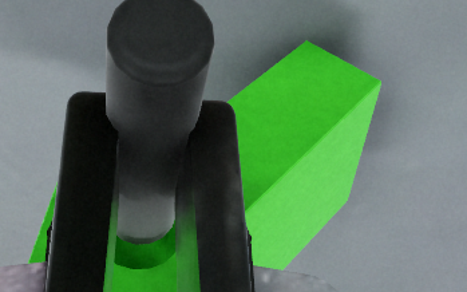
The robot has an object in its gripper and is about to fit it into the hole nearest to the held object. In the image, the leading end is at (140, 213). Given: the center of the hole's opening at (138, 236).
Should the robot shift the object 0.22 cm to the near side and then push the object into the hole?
Not yet. Tilt the object's rear end 25° to the far side, pivoting on its leading end. Then make that move, and slide it straight in.
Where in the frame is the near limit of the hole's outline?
(135, 269)
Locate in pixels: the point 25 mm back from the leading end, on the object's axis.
(146, 163)
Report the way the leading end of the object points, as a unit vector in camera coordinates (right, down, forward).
[-0.10, 0.41, 0.90]
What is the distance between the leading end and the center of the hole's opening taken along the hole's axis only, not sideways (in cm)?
0.33 cm
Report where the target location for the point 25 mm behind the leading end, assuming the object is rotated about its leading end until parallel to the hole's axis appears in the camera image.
(150, 104)
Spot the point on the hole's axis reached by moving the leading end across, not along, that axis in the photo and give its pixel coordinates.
(139, 223)
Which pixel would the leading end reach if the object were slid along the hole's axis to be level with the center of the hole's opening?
(139, 226)
